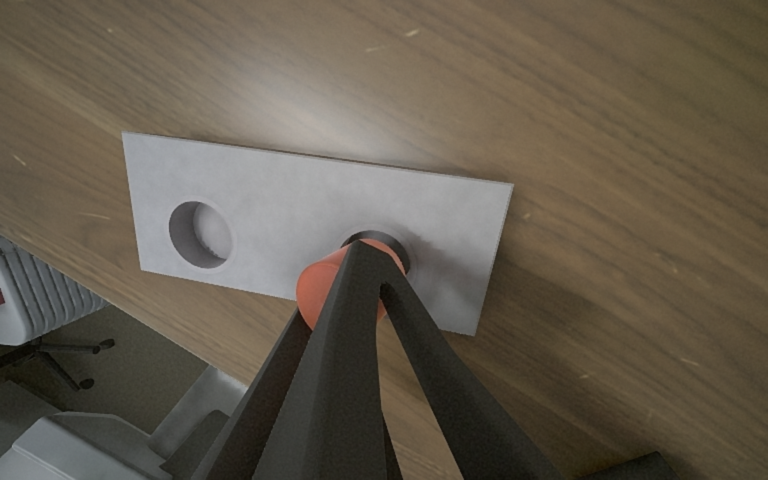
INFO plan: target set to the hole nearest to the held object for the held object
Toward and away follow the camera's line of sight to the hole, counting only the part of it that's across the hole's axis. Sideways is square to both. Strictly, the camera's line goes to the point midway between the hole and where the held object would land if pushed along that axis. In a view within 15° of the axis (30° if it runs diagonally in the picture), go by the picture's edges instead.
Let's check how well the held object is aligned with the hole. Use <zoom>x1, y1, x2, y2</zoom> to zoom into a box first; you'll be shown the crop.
<zoom>310, 170, 450, 310</zoom>
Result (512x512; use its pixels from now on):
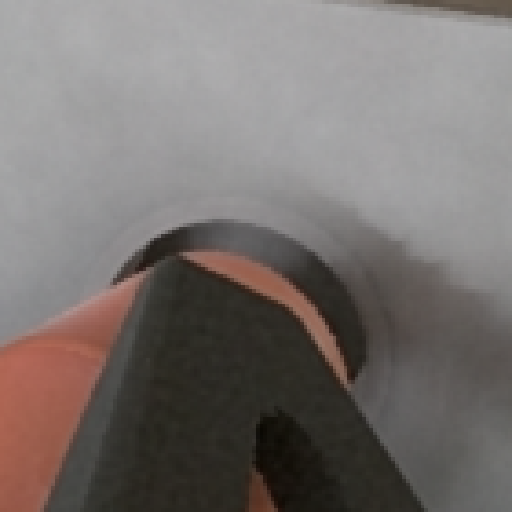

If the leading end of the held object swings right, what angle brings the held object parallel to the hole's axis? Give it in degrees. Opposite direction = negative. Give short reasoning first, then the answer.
Leading end at (224,381)
10 mm back along its center line: (172,421)
If it were straight, that would be at (202,424)
The difference has a component of 28.3 px left
At about 10.95 px/mm, that's 28.3 / 10.95 = 2.6 mm
Its back end leans asin(2.6 / 10) = 15° that way, so its leading end points right
Answer: -15

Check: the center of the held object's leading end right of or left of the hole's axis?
right

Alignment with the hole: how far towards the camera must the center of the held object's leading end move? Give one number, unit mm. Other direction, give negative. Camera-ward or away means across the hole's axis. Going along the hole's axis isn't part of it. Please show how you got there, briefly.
Leading end at (224,381), hole at (229,354)
Gap along the axis ≈ 10.0 mm
Pushed straight in, it lands at (242,346)
Its miss has a component of 13.3 px closer to the camera
Scale that way ≈ 8.36 px/mm
Offset = 13.3 / 8.36 = 1.6 mm
Answer: -1.6

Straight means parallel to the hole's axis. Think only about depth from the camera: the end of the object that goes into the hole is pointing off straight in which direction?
Toward the camera

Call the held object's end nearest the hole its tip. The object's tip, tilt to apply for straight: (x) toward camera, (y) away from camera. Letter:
y

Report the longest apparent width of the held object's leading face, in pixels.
272

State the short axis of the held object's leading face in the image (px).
218

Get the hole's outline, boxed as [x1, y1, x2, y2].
[96, 221, 366, 478]

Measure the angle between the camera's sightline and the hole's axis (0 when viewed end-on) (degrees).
24

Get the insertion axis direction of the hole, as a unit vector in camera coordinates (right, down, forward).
[0.15, -0.27, 0.95]
